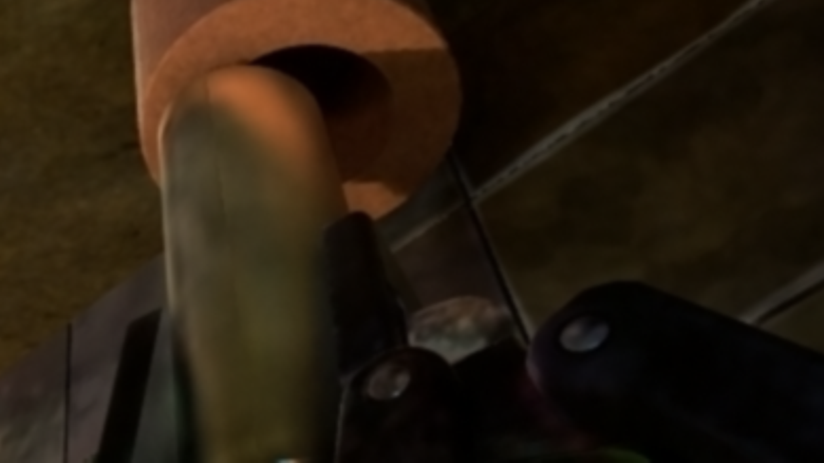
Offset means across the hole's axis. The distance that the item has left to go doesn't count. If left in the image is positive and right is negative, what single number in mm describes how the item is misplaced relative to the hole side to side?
+11 mm

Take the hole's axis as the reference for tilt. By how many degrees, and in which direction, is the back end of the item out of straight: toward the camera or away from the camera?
2°, toward the camera

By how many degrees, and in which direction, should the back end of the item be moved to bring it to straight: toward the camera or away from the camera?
2°, away from the camera

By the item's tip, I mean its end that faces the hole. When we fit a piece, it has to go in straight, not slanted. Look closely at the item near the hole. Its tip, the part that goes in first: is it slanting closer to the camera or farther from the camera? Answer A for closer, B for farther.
B

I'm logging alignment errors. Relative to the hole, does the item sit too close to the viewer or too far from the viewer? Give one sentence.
It sits too close to the viewer.
